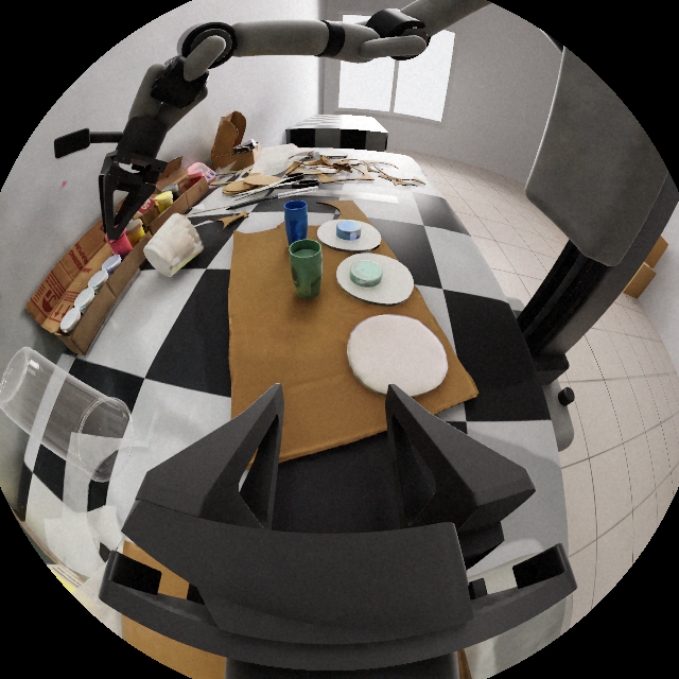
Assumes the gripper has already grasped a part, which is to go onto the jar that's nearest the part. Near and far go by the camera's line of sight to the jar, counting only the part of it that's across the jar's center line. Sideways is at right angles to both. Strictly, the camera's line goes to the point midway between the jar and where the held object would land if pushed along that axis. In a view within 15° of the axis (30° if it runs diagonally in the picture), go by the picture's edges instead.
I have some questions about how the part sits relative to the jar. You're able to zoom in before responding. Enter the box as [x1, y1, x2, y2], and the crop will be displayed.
[70, 190, 180, 300]
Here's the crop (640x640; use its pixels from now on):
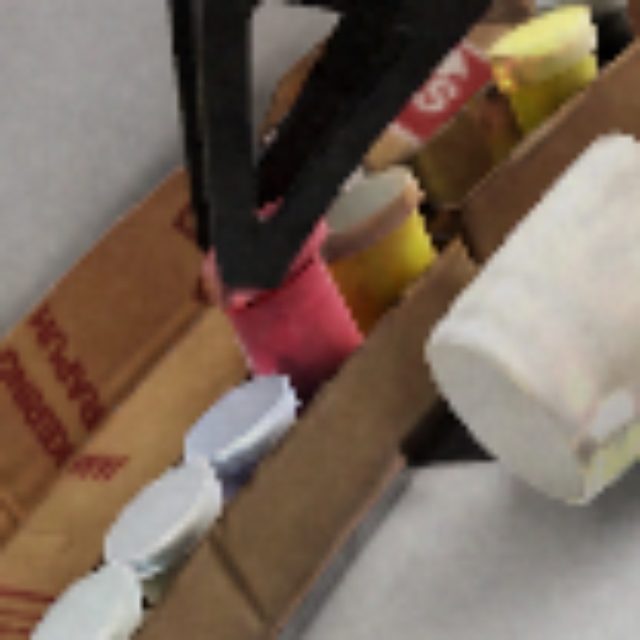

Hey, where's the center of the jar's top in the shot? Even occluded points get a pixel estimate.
(269, 279)

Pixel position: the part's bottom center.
(271, 264)

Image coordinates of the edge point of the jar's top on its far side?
(263, 265)

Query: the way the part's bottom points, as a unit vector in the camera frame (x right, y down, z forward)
[-0.05, 0.57, 0.82]

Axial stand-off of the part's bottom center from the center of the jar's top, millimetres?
1.5 mm

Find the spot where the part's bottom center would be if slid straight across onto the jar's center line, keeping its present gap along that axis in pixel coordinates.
(266, 273)

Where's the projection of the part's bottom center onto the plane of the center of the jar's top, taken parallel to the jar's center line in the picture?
(274, 269)

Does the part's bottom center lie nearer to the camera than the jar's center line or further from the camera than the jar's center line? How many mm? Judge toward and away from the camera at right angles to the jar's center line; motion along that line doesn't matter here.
Can't tell exactly from this view: probably between 3.0 mm nearer and 18.0 mm further. A closer look or another angle would help.

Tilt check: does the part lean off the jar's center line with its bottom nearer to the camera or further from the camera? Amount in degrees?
Further, 1 degree
